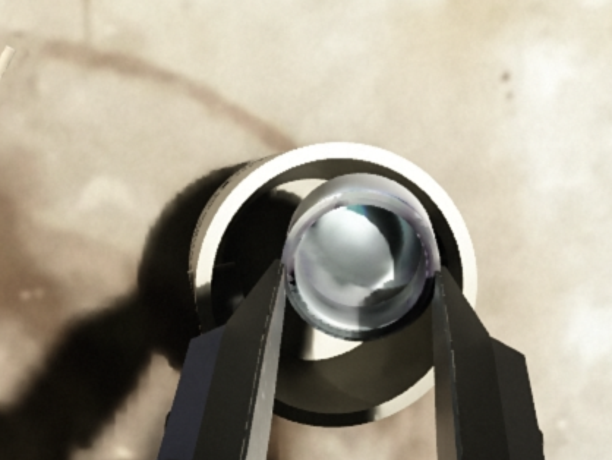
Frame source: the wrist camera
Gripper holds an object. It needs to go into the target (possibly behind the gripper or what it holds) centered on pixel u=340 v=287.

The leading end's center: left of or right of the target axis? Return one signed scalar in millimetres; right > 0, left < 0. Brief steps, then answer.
Leading end at (359, 244), target at (340, 287)
Gap along the axis ≈ 9.0 mm
Pushed straight in, it lands at (350, 241)
Its miss has a component of 9.9 px right
Scale that way ≈ 4.6 px/mm
Offset = 9.9 / 4.6 = 2.2 mm
So: 2.2
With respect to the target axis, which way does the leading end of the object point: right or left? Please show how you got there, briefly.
Leading end at (359, 244)
10 mm back along its center line: (358, 260)
If it were straight, that would be at (371, 248)
The difference has a component of 11.6 px left
At about 5.09 px/mm, that's 11.6 / 5.09 = 2.3 mm
Its rear end leans asin(2.3 / 10) = 13° that way, so its leading end points right
So: Right
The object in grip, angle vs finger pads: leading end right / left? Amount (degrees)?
0°
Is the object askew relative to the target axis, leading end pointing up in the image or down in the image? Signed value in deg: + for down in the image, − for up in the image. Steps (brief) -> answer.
Leading end at (359, 244)
10 mm back along its center line: (358, 260)
If it were straight, that would be at (371, 248)
The difference has a component of 12.2 px down in the image
At about 5.21 px/mm, that's 12.2 / 5.21 = 2.3 mm
Its rear end leans asin(2.3 / 10) = 13° that way, so its leading end points up in the image
So: -13
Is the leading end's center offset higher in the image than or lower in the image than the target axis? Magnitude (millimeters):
Higher, 9.9 mm
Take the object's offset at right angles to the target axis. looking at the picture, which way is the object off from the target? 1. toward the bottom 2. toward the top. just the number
2
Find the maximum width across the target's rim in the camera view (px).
258 px
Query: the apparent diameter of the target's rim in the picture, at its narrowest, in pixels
250 px
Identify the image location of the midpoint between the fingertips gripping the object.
(359, 272)
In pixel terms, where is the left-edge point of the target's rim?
(210, 290)
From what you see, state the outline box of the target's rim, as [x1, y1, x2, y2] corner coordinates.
[210, 156, 463, 413]
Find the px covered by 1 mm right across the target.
4.6
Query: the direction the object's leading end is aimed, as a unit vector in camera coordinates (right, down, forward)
[0.05, -0.35, 0.93]
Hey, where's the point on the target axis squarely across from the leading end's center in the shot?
(349, 293)
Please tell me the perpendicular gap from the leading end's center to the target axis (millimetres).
10.2 mm
